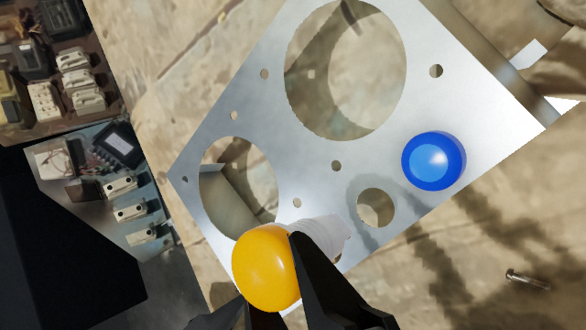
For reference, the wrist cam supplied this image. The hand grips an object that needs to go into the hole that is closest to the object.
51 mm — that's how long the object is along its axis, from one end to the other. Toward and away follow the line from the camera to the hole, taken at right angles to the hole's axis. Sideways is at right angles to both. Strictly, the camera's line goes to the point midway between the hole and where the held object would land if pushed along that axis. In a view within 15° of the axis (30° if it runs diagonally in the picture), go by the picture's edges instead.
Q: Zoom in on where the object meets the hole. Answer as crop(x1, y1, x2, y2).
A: crop(240, 110, 460, 330)
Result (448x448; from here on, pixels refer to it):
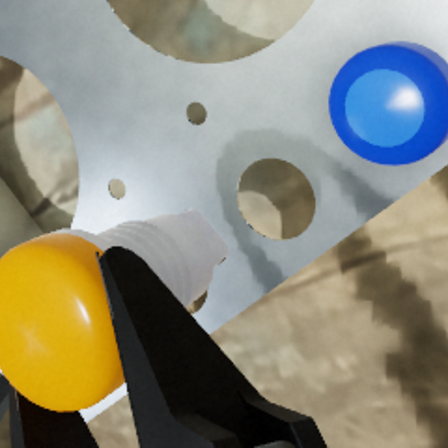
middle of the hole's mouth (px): (274, 199)
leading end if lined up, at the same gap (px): (179, 257)
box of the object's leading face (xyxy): [158, 203, 235, 286]
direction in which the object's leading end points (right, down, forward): [0.58, -0.14, 0.80]
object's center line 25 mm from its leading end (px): (126, 284)

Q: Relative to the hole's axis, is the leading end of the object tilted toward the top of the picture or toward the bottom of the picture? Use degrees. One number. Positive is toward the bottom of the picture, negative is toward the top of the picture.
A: 1

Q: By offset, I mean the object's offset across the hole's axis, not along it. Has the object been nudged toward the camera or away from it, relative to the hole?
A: Toward it
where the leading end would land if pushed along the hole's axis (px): (289, 189)
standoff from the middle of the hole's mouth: 49.5 mm

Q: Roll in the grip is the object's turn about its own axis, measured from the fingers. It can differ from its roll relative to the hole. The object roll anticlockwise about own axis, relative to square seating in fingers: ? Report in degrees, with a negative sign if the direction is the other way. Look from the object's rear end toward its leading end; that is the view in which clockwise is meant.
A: -1
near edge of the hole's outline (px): (308, 179)
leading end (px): (195, 245)
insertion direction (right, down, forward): [0.57, -0.15, 0.81]
